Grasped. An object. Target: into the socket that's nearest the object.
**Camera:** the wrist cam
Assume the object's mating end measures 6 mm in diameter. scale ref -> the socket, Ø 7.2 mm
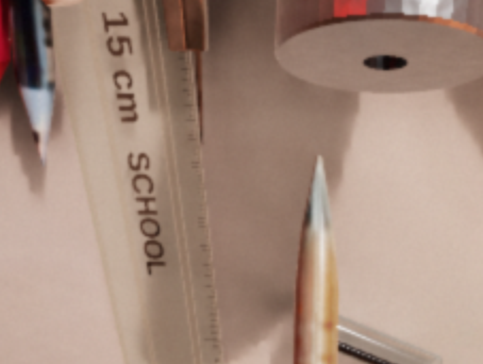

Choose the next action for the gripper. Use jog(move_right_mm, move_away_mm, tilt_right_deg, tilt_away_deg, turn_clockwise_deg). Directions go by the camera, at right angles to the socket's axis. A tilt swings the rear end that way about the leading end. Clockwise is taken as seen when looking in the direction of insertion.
jog(9.8, 4.6, -3, 12, 0)
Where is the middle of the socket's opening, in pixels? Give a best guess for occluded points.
(385, 62)
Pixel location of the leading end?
(318, 156)
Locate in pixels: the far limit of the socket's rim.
(383, 70)
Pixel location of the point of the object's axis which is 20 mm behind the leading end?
(316, 280)
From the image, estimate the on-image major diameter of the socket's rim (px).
44
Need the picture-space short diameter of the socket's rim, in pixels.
14
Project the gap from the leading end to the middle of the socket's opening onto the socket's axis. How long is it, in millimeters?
15.1 mm
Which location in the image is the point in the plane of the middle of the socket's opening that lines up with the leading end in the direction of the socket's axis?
(324, 51)
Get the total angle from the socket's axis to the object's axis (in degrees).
13
